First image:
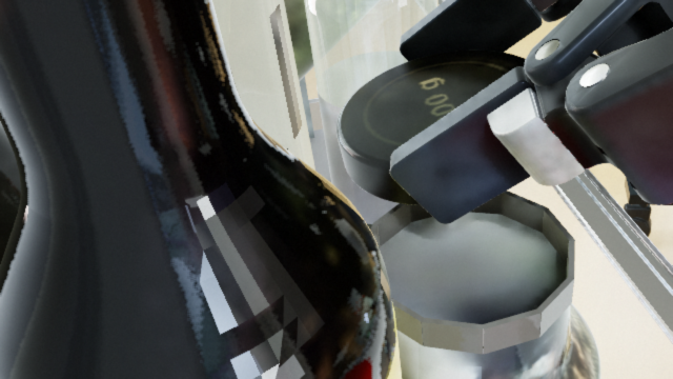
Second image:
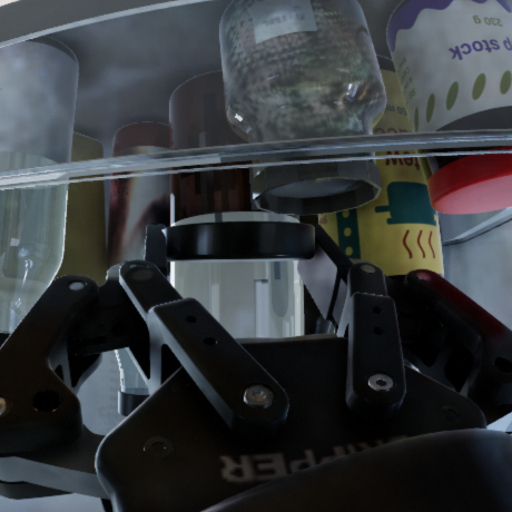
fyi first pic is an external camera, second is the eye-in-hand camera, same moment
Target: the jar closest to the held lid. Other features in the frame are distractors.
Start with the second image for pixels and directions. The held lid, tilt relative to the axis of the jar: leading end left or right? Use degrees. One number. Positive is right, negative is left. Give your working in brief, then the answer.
Leading end at (237,229)
10 mm back along its center line: (238,255)
If it were straight, that would be at (238,255)
The difference has a component of 0.5 px left
At about 2.62 px/mm, that's 0.5 / 2.62 = 0.2 mm
Its back end leans asin(0.2 / 10) = 1° that way, so its leading end points right
=> 1

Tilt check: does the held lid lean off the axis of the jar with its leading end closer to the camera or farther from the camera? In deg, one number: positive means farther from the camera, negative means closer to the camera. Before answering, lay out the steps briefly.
If it were straight, the held lid would be seen about 78° from end-on
It's seen about 85° from end-on
Its back end leans 85 - 78 = 7° farther from the camera, so its leading end points closer to the camera
=> -7
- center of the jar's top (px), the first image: (466,247)
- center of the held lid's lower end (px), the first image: (447,138)
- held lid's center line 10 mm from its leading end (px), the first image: (442,107)
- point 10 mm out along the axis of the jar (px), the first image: (465,216)
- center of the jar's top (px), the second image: (317,199)
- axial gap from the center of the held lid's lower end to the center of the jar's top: 11.8 mm
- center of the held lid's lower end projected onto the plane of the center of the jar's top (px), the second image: (236,199)
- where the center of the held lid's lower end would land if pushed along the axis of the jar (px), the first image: (449,173)
